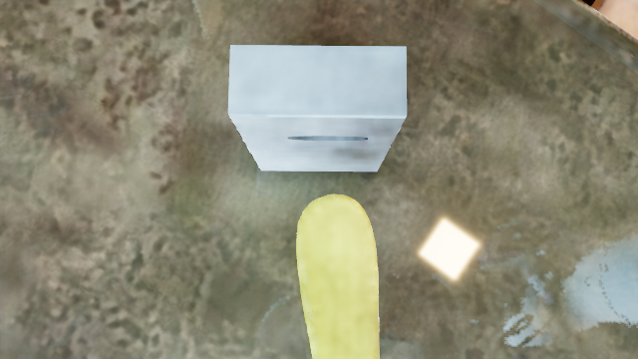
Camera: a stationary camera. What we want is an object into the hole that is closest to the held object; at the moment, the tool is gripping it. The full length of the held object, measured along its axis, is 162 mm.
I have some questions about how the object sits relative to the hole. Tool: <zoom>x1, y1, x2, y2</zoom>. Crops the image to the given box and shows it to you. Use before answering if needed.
<zoom>250, 69, 540, 359</zoom>
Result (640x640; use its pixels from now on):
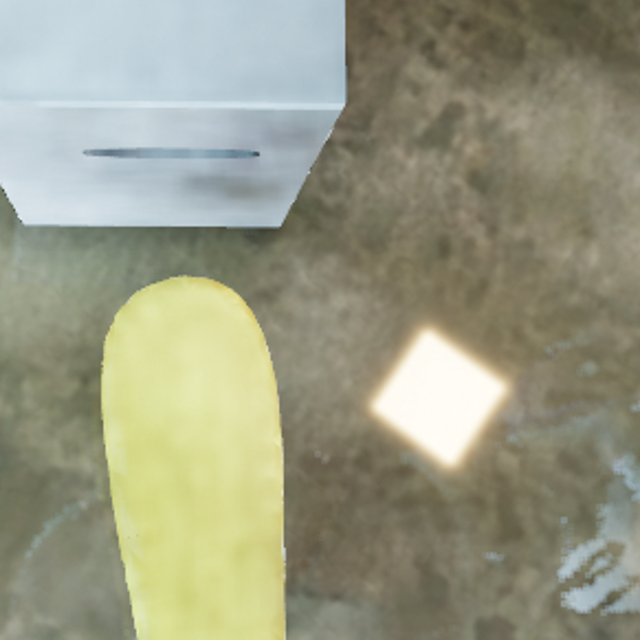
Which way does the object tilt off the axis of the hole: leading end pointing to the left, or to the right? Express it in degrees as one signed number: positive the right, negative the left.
-8
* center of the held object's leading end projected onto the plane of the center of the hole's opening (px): (176, 153)
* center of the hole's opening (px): (171, 153)
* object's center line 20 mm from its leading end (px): (195, 433)
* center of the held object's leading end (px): (175, 277)
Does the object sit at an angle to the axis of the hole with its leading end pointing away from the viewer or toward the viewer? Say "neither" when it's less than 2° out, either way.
neither
